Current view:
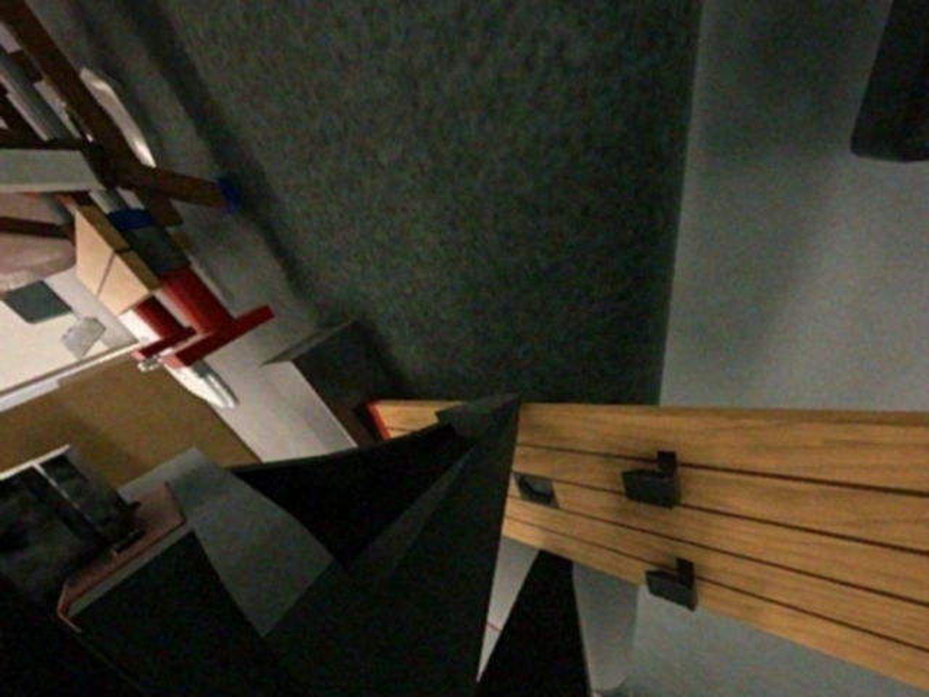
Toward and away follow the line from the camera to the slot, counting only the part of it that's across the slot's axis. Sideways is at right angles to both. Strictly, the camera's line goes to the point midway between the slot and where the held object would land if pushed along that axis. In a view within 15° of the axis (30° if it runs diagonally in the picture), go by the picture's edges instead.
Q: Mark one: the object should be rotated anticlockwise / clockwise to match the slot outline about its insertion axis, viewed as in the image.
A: anticlockwise
